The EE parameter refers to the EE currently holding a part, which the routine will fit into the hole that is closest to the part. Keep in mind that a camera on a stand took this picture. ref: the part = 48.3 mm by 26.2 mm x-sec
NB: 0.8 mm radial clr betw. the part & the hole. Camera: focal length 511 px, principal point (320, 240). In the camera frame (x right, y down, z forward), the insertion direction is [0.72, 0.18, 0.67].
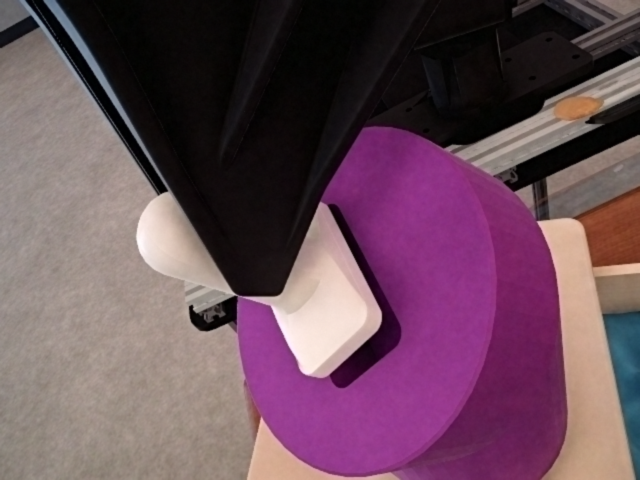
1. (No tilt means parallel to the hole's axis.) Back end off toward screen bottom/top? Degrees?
Toward screen top, 7°
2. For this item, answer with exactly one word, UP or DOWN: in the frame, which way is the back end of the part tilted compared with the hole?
UP
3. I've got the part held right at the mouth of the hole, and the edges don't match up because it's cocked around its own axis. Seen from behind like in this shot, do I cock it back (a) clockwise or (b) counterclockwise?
a
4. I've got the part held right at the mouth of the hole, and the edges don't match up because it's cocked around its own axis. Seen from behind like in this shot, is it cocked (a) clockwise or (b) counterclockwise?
b
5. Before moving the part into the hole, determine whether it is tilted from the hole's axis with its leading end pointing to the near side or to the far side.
Near side
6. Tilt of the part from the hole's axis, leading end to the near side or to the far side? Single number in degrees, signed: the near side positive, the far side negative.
2
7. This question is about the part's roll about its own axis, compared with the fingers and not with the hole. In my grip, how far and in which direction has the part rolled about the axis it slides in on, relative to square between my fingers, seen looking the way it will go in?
22° clockwise
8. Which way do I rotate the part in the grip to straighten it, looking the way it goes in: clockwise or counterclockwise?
counterclockwise
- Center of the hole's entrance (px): (335, 290)
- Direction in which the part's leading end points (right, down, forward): [0.72, 0.31, 0.62]
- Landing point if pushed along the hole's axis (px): (336, 287)
